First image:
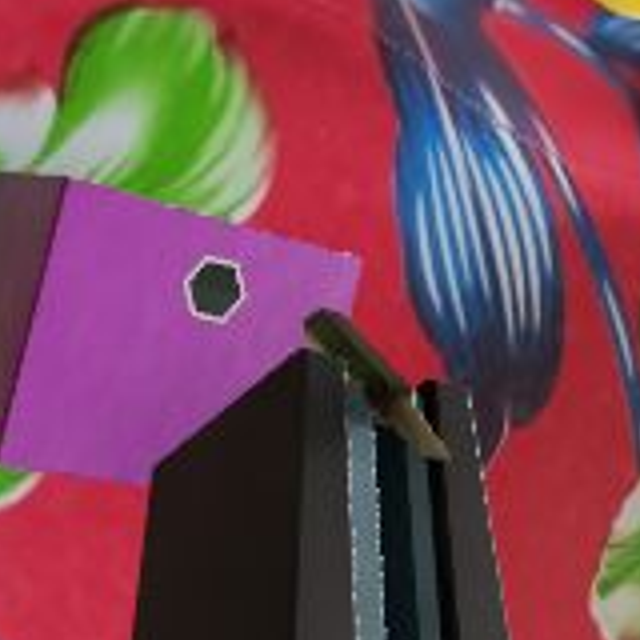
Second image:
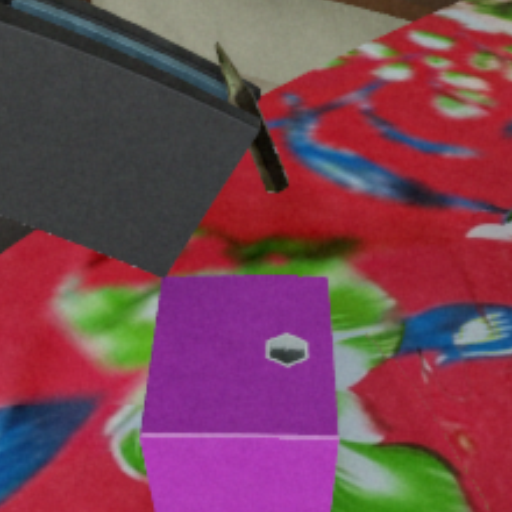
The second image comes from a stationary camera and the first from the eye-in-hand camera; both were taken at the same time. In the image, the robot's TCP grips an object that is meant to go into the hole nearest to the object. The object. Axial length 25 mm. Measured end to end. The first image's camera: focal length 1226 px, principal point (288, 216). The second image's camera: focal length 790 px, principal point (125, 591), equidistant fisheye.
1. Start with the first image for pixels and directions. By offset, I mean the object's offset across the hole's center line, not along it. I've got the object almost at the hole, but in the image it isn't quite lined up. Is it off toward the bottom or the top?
bottom
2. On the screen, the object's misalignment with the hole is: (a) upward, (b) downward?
(b) downward
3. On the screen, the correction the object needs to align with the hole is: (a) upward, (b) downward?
(a) upward
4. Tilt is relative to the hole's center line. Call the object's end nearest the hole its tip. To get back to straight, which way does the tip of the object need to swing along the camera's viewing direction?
Toward the camera
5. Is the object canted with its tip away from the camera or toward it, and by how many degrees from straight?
Tip away from the camera, 6°
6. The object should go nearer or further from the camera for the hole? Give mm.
Further, 4.5 mm.
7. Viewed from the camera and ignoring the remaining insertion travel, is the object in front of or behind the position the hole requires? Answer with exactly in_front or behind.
in_front
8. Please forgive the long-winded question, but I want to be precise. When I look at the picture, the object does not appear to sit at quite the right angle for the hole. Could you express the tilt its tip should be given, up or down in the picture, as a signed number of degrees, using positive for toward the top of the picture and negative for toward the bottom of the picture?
-18°
